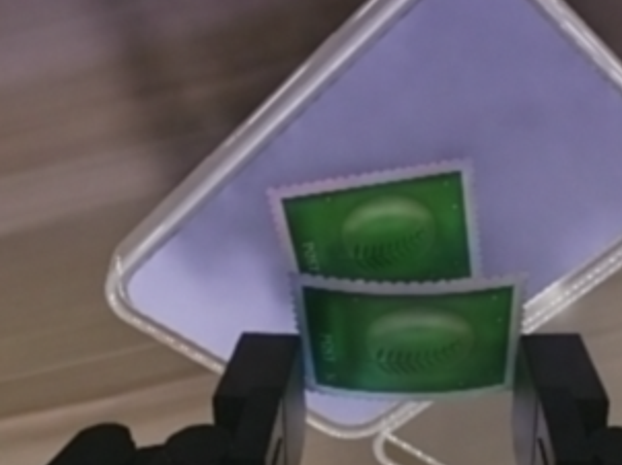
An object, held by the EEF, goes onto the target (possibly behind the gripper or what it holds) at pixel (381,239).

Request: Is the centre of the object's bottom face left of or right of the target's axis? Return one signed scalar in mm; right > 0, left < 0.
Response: 2.2
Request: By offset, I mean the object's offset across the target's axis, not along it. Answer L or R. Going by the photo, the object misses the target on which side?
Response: R
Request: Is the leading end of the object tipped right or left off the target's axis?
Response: Right
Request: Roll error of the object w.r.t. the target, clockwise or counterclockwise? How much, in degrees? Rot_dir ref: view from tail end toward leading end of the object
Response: Clockwise, 5 degrees
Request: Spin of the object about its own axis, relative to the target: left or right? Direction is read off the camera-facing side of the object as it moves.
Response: Right
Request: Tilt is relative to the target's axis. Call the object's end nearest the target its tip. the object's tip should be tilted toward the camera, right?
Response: no
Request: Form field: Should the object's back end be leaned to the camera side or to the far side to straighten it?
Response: The back end should be leaned 6° to the camera side.
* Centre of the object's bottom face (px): (409, 333)
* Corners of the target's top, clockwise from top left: (265, 188), (473, 156), (484, 285), (297, 313)
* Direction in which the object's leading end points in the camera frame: [0.01, -0.68, 0.74]
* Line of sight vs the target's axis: 39 degrees
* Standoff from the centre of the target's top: 20.3 mm
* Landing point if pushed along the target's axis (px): (395, 238)
